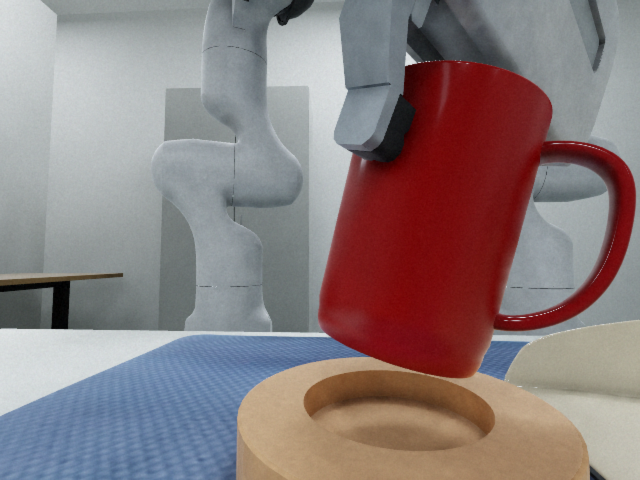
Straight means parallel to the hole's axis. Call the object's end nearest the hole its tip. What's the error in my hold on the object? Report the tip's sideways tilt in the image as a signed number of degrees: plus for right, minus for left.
-15°
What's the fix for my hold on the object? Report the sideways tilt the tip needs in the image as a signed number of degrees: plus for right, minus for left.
15°
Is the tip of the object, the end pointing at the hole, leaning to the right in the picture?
No
